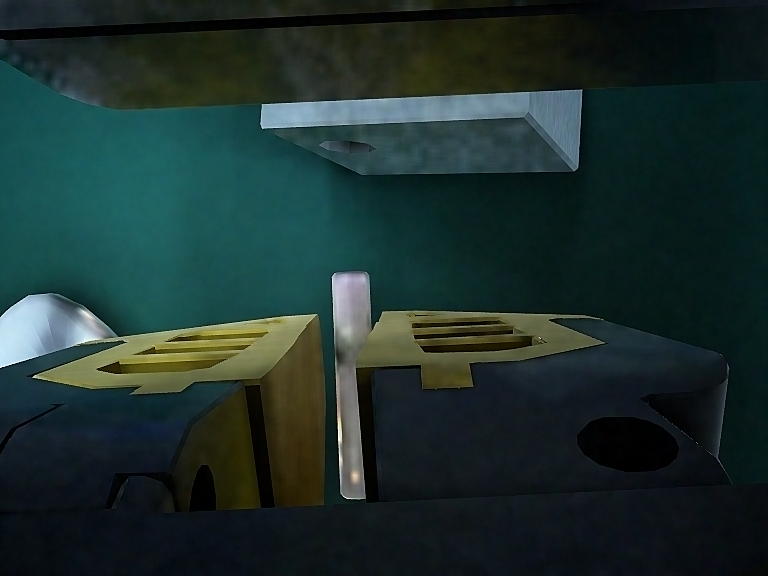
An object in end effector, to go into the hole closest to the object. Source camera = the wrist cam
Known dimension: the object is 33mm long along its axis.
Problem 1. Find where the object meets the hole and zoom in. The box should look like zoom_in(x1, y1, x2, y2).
zoom_in(200, 70, 630, 500)
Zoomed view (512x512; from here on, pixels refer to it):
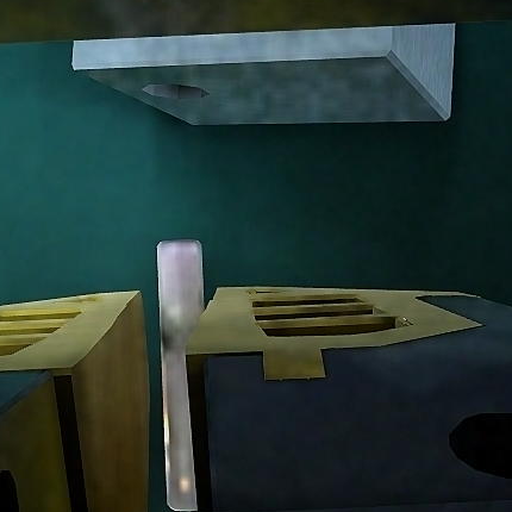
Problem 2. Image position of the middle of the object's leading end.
[179, 241]
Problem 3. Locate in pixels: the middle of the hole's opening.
[175, 91]
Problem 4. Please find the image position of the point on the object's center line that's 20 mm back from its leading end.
[185, 401]
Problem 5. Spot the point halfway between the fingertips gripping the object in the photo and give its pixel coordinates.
[182, 325]
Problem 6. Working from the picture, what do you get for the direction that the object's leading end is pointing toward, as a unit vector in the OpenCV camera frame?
[-0.04, -1.00, 0.06]
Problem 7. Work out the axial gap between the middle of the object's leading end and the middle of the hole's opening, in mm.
19.2 mm
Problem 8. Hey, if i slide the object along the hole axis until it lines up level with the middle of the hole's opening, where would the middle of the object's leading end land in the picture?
[189, 89]
